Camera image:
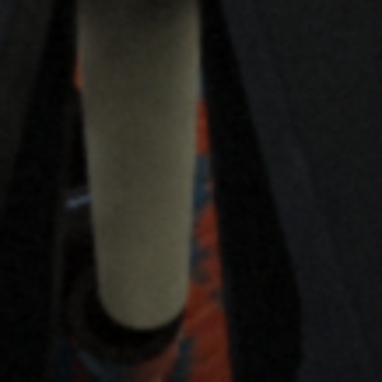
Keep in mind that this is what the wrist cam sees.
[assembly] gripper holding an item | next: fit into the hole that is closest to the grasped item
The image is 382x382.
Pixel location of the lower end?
(143,291)

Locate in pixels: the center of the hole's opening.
(124,310)

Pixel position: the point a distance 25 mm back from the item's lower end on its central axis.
(142,219)

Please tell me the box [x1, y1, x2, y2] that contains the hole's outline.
[83, 272, 166, 347]

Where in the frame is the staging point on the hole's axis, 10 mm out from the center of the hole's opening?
(123,298)

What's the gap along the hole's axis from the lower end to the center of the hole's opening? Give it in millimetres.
Unclear when looking along the axis: roughly 7 to 27 mm. A side view would settle it.

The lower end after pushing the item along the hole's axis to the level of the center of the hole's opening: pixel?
(144,306)

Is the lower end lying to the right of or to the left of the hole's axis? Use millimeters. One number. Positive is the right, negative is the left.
3.2

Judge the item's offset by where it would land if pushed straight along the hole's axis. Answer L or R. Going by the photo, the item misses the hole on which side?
R

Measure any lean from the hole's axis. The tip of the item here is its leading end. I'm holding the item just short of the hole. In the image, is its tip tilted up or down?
Down

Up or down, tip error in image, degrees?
Down 12.7°
